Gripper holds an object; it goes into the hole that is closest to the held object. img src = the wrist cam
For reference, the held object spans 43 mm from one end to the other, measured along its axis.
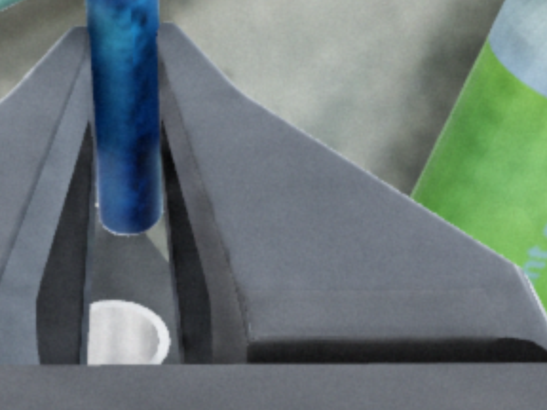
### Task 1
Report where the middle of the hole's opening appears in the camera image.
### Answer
[111, 340]
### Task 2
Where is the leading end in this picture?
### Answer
[131, 216]
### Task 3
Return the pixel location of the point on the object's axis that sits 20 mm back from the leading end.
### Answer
[125, 111]
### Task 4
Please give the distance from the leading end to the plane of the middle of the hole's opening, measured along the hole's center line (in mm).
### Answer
23
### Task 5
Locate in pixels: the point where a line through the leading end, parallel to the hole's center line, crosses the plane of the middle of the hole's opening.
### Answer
[130, 329]
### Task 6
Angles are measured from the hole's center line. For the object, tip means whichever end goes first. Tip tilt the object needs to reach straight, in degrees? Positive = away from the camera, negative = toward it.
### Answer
-5°
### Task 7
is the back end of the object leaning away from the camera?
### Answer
no
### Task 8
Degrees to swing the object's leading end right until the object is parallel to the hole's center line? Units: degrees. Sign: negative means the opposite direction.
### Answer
-3
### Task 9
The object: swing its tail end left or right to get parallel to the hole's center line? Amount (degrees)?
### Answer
3 degrees right
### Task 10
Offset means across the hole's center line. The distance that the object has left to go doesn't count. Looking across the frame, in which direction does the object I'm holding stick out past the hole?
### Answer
To the right.
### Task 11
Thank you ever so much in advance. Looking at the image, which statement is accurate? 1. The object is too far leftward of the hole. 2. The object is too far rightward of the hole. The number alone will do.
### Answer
2
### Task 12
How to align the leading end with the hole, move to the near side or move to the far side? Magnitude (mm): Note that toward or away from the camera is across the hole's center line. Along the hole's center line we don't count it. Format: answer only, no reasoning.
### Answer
3 mm to the near side
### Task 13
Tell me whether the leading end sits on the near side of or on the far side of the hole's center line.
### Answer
far side
